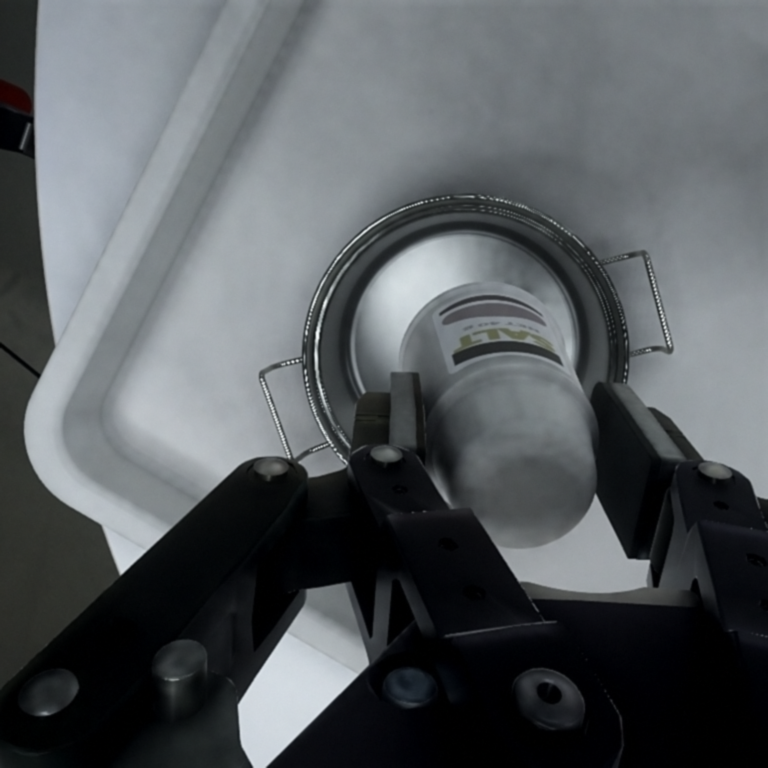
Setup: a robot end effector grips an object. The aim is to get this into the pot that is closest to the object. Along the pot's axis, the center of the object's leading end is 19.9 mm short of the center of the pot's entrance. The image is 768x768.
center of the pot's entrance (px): (461, 361)
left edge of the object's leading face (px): (398, 363)
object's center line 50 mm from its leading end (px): (509, 446)
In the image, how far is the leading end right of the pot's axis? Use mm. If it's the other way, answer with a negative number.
5.3
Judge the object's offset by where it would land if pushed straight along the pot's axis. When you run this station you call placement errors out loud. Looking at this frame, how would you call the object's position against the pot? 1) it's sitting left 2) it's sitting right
2
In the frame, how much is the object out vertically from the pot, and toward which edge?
2.8 mm, toward the top edge
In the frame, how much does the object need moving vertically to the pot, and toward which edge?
2.8 mm, toward the bottom edge
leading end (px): (481, 361)
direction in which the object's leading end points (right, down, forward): [0.00, -0.39, 0.92]
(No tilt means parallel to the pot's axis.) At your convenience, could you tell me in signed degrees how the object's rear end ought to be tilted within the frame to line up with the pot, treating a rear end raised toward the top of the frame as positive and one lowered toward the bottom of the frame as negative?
+13°
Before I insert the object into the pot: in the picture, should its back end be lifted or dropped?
Lifted
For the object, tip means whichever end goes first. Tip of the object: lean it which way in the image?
Right
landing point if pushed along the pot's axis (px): (479, 352)
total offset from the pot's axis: 6.0 mm
